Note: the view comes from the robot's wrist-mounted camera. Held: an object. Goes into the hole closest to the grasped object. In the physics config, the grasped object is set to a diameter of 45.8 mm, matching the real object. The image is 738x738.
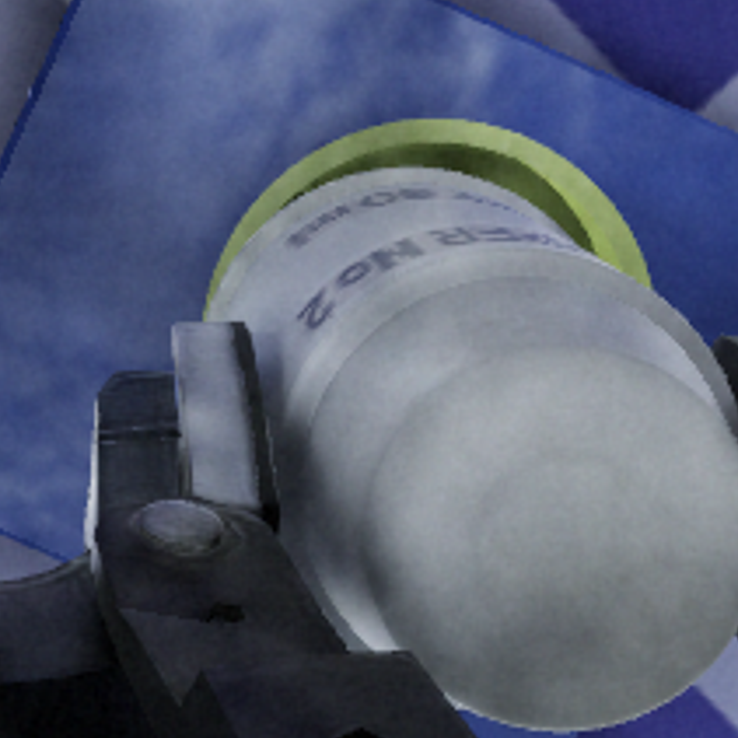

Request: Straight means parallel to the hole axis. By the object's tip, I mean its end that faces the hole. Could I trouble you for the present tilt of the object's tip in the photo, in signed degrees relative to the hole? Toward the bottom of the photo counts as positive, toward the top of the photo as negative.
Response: +3°

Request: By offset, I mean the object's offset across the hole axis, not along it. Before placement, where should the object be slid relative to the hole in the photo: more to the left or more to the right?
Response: It should be slid more to the right.

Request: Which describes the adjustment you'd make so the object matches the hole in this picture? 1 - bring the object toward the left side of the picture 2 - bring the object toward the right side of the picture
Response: 2

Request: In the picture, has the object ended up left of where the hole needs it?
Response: Yes
